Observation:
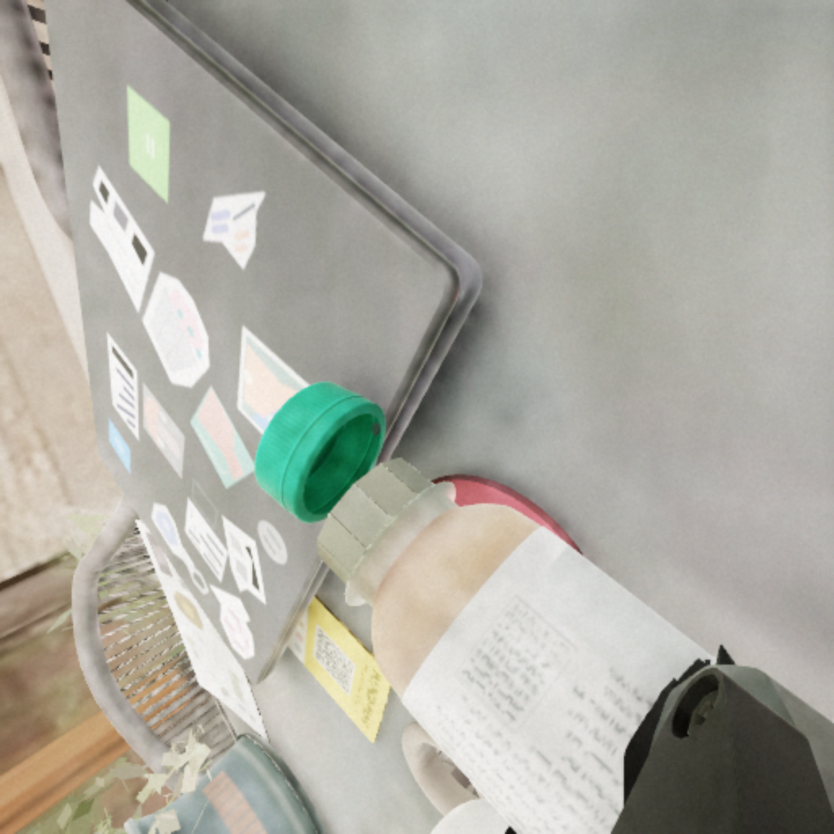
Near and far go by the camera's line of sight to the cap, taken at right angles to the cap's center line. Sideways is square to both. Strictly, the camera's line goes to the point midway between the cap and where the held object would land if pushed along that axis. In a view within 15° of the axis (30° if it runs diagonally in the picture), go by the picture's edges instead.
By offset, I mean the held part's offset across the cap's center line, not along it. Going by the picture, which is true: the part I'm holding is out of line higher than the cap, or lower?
lower
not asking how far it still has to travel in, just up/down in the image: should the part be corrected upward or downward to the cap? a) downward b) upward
b
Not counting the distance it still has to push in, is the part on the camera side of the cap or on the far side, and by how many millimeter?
On the camera side, 4.0 mm.
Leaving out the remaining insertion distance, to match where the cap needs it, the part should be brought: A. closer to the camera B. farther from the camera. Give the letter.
B
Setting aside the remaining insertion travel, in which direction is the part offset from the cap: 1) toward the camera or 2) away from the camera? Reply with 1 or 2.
1
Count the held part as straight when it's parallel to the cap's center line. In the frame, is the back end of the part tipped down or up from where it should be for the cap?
down
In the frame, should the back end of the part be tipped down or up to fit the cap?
up
